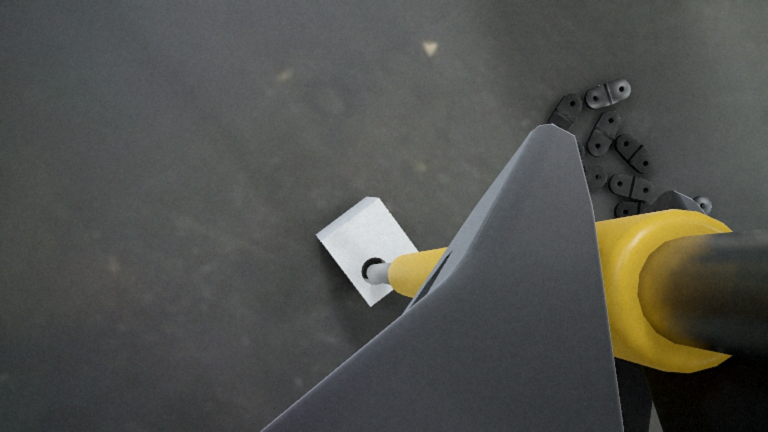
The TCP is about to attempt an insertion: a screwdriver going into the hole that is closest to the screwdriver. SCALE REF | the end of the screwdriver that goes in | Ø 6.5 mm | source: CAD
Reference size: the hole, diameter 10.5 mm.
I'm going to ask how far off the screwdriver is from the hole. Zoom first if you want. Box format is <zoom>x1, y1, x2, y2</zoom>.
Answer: <zoom>330, 220, 430, 320</zoom>
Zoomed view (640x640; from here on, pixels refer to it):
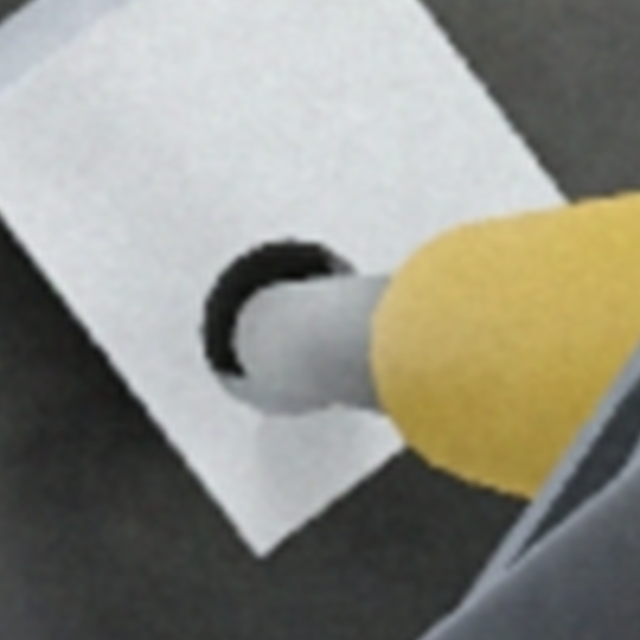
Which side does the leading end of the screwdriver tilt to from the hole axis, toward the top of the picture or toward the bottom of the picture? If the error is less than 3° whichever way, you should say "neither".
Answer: Down
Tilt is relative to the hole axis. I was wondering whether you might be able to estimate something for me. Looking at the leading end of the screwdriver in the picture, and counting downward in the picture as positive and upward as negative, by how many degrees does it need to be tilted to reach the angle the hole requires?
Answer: -7°
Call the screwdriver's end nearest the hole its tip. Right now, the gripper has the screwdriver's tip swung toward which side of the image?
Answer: Right
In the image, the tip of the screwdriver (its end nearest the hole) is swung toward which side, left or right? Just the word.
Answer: right
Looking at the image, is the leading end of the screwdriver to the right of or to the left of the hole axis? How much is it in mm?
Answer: 0.2 mm left
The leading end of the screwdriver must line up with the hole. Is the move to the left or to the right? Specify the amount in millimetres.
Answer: 0.2 mm right
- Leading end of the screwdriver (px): [288, 338]
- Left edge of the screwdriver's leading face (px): [232, 339]
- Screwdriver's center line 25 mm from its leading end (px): [328, 340]
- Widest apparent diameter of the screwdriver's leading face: 111 px
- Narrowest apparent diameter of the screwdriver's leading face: 108 px
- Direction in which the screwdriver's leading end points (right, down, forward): [-0.10, 0.08, 0.99]
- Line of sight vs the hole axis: 10°
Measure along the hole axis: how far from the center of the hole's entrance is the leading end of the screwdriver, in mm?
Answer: Hard to tell from nearly end-on: probably 0 to 7 mm. A look from the side would settle it.
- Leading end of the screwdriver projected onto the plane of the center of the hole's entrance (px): [285, 336]
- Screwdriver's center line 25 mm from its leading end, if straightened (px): [349, 394]
